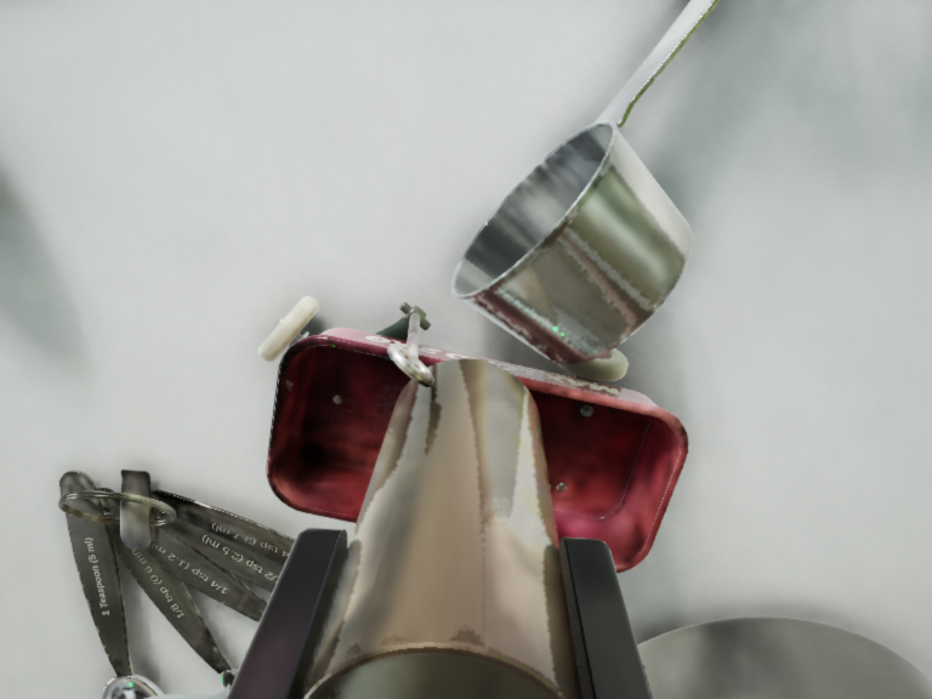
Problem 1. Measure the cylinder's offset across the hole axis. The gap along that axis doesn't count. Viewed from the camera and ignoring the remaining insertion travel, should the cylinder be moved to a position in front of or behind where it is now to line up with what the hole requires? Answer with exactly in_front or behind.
behind
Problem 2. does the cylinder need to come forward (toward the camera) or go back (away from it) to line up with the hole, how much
back, 14.2 mm
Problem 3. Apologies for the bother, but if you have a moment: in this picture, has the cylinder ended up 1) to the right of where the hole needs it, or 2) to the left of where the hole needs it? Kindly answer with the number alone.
2
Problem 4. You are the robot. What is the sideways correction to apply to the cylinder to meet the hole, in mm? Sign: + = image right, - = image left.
+2.2 mm
